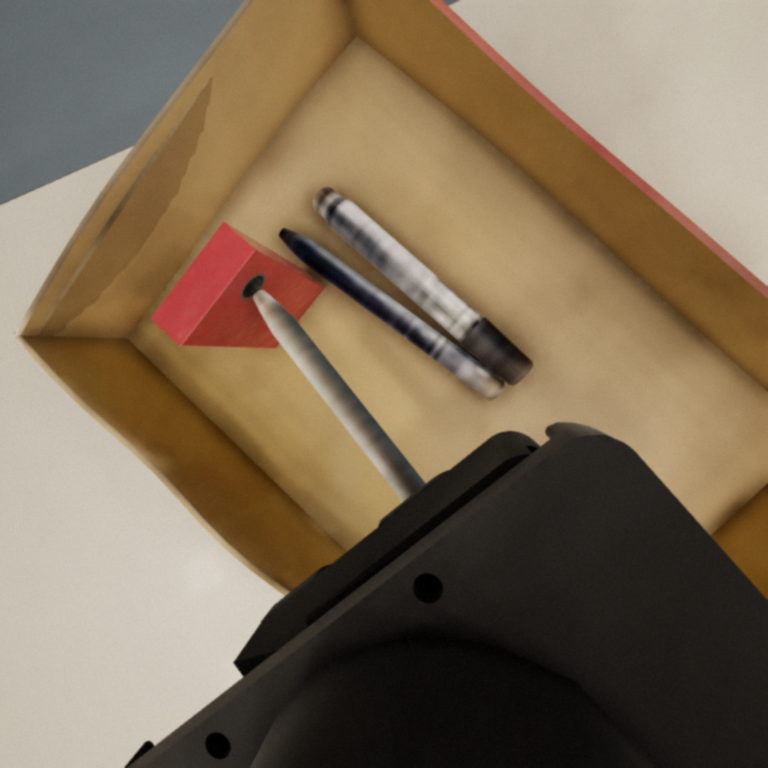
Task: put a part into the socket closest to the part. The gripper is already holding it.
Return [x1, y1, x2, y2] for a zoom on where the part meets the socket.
[210, 240, 310, 340]
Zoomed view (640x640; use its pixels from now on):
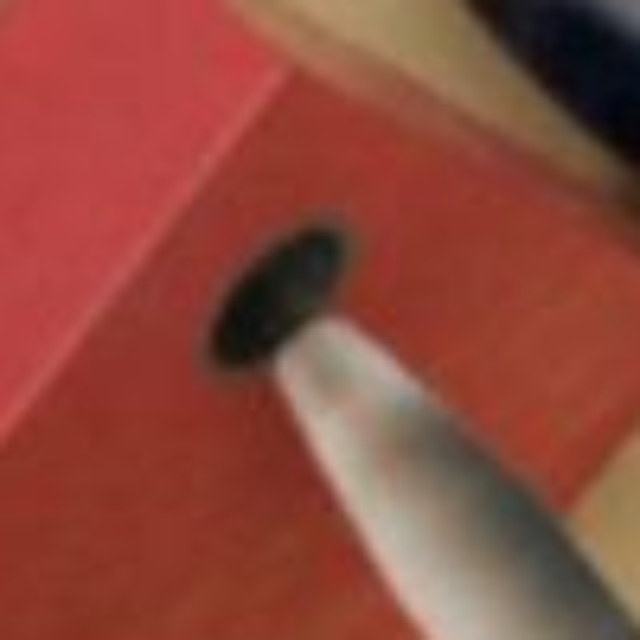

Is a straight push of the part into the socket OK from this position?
No. Swing the part's tail end 9.2° up in the image and 7.3° away from the camera, pivoting on its leading end. Shift the part 0.9 mm up in the image and 3.5 mm toward the camera. Then push it straight in.
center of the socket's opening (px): [277, 298]
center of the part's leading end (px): [313, 351]
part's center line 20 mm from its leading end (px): [494, 581]
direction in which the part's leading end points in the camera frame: [-0.62, -0.76, 0.18]
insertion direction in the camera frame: [-0.74, -0.67, 0.05]
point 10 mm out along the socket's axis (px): [393, 402]
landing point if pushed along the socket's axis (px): [285, 325]
